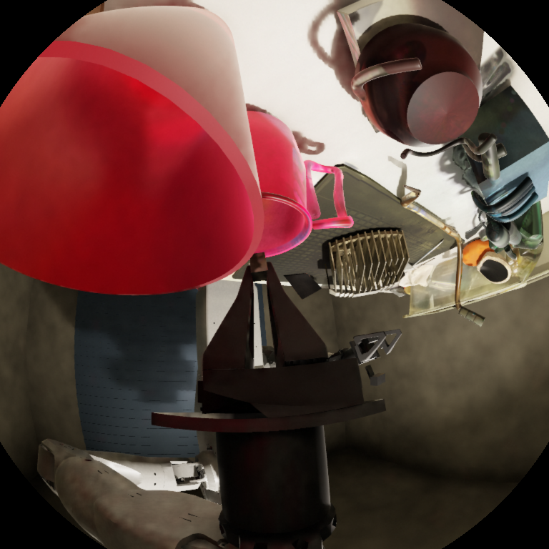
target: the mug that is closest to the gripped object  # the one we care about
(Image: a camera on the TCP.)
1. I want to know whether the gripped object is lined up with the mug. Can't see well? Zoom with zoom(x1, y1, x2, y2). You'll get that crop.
zoom(120, 120, 330, 330)
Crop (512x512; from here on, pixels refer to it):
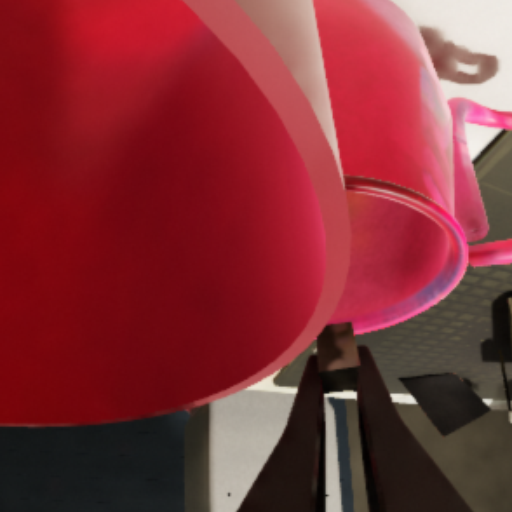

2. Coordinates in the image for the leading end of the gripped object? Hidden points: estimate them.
(334, 337)

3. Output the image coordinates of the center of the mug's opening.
(315, 278)

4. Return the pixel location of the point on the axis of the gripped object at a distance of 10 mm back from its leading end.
(336, 369)

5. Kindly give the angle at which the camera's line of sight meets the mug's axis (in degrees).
61

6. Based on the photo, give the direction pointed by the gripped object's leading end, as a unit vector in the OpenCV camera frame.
[-0.09, -0.92, 0.39]

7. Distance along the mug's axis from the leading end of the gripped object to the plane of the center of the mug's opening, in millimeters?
22 mm

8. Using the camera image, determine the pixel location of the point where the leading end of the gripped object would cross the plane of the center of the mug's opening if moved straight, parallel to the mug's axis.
(330, 268)

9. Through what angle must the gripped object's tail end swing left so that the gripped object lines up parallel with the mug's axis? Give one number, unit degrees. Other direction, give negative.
0

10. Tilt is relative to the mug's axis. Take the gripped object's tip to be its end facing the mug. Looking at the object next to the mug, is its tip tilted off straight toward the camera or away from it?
Its tip is tilted off away from the camera.

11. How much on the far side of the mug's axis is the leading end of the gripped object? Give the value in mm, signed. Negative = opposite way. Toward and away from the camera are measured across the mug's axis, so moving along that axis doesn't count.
-5

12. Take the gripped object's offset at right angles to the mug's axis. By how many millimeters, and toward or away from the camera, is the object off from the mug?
5 mm toward the camera.
